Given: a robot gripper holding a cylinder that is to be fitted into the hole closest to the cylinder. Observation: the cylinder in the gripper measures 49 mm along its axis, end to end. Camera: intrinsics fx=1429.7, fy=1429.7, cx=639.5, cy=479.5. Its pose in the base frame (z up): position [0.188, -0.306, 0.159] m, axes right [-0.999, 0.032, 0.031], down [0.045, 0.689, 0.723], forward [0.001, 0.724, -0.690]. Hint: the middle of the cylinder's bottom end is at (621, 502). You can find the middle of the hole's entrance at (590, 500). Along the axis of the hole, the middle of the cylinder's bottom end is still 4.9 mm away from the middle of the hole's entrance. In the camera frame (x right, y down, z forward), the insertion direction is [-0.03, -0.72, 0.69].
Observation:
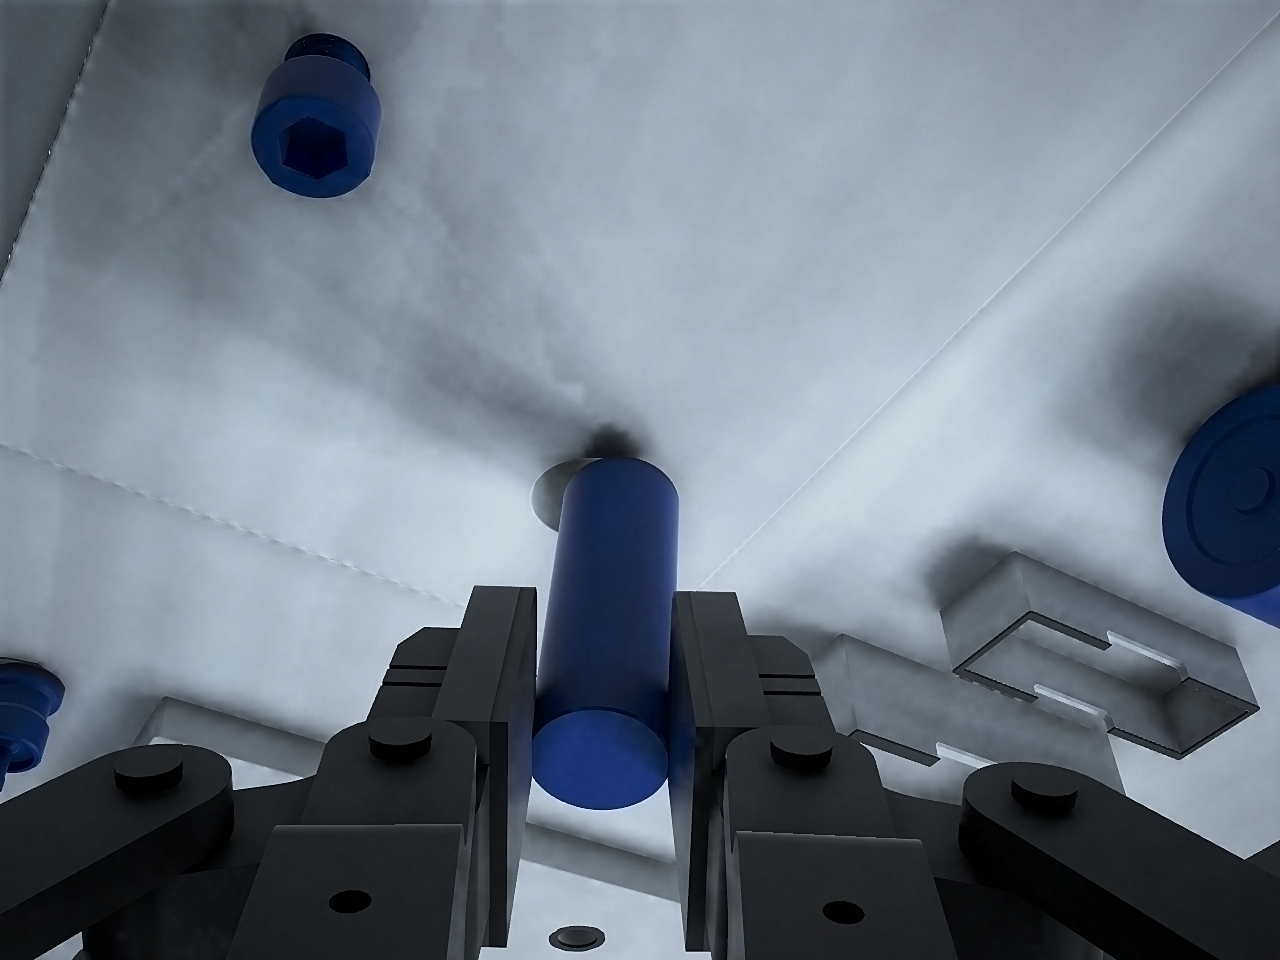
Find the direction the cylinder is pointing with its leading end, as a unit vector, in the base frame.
[-0.07, 0.21, -0.98]

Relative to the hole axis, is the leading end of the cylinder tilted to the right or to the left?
right

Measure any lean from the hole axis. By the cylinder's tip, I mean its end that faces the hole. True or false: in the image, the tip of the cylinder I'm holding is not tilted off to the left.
True

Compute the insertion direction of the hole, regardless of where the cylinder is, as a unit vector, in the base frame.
[0.00, 0.00, -1.00]

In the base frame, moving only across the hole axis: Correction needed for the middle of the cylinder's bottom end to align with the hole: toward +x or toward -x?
+x

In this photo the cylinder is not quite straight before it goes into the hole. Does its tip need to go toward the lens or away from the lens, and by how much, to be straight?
Toward the lens, 12°

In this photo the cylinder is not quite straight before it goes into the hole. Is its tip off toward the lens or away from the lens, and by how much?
Away from the lens, 12°

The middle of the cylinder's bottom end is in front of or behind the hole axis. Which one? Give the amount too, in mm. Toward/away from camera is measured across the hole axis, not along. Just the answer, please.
4.7 mm in front

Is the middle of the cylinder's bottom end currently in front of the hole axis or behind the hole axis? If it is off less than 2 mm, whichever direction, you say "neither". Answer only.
in front

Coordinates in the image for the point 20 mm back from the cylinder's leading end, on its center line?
(613, 594)

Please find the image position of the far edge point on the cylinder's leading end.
(621, 548)

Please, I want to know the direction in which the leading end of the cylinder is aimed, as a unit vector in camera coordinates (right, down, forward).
[0.04, -0.57, 0.82]

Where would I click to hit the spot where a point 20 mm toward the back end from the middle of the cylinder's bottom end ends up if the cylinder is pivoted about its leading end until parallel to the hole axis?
(624, 617)

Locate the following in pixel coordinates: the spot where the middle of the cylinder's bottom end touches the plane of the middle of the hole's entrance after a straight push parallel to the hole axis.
(620, 476)

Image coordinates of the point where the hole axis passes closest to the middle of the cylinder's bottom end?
(591, 525)
